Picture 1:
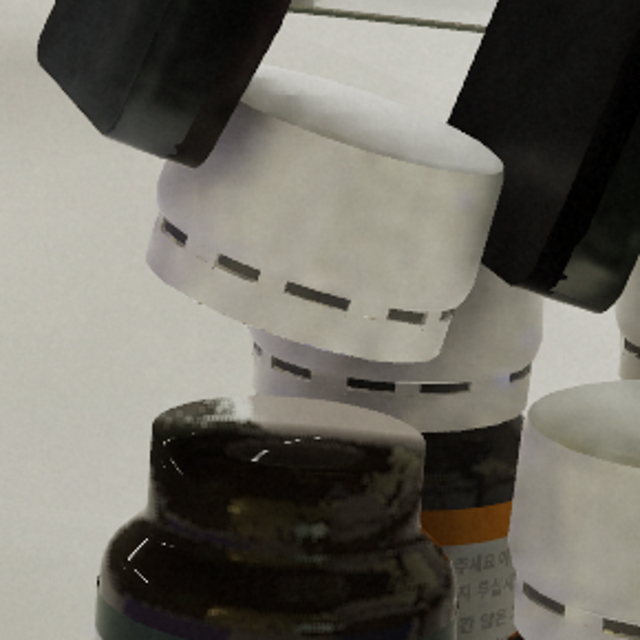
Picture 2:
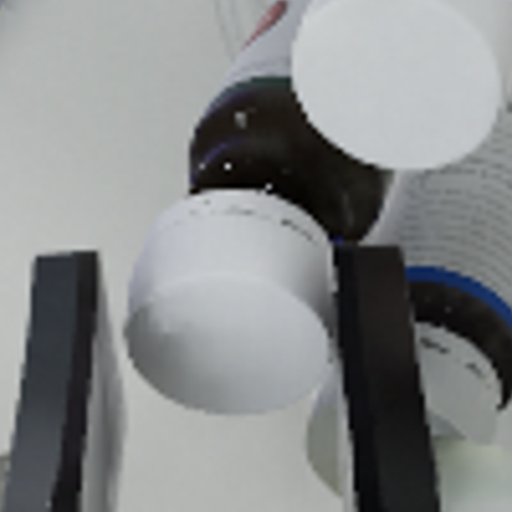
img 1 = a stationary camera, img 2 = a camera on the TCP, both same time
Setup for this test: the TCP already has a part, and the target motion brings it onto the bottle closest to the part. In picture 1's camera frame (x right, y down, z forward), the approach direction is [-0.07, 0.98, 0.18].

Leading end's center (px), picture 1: [291, 304]
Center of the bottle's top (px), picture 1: [288, 433]
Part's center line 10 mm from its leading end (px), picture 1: [338, 164]
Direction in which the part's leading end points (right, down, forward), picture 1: [-0.31, 0.94, 0.15]
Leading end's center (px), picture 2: [238, 260]
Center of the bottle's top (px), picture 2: [259, 229]
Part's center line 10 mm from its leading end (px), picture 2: [230, 326]
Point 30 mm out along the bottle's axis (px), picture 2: [165, 411]
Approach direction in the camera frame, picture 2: [0.35, -0.43, 0.83]
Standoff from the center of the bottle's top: 8.3 mm
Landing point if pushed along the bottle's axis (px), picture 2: [261, 214]
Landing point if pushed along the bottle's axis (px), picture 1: [283, 423]
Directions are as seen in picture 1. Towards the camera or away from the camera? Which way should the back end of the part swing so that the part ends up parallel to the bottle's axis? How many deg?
Towards, 1 degree
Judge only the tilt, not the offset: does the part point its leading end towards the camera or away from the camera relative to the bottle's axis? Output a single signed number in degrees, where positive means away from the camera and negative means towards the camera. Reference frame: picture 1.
-1
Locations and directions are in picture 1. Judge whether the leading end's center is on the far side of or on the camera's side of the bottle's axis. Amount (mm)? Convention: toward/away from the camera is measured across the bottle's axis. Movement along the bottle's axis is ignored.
Far side, 2.3 mm
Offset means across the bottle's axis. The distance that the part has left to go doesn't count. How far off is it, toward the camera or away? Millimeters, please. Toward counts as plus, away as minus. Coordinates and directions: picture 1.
-2.3 mm
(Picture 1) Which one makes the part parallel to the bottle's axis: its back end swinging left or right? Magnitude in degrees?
Left, 14 degrees
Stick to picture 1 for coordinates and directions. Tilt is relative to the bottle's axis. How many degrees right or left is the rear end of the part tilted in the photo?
14° right.
